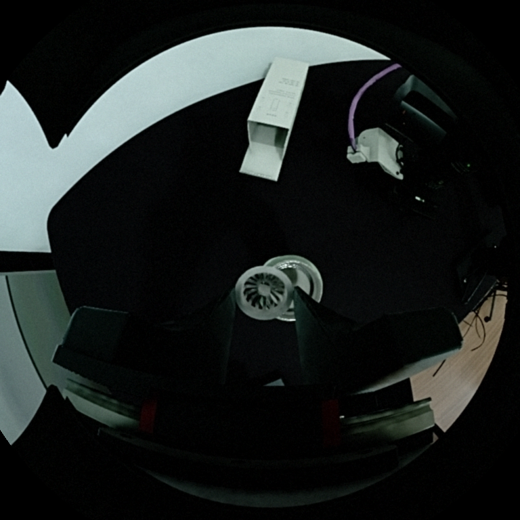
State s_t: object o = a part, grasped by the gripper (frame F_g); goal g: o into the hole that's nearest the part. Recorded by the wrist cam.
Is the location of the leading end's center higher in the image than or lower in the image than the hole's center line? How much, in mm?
Higher, 6 mm
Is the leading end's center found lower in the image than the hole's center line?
No
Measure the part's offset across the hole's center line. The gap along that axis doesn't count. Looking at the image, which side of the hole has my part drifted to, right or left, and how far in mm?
Left, 23 mm
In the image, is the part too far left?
Yes
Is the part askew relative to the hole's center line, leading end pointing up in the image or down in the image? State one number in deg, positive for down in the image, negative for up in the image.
-15.6
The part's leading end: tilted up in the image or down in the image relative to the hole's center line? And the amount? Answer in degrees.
Up, 15.6°
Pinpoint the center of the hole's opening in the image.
[292, 291]
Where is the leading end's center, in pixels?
[264, 285]
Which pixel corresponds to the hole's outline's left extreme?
[263, 291]
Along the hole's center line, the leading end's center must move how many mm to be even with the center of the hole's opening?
Unclear from nearly end-on: roughly 0 to 16 mm. A side view would help.
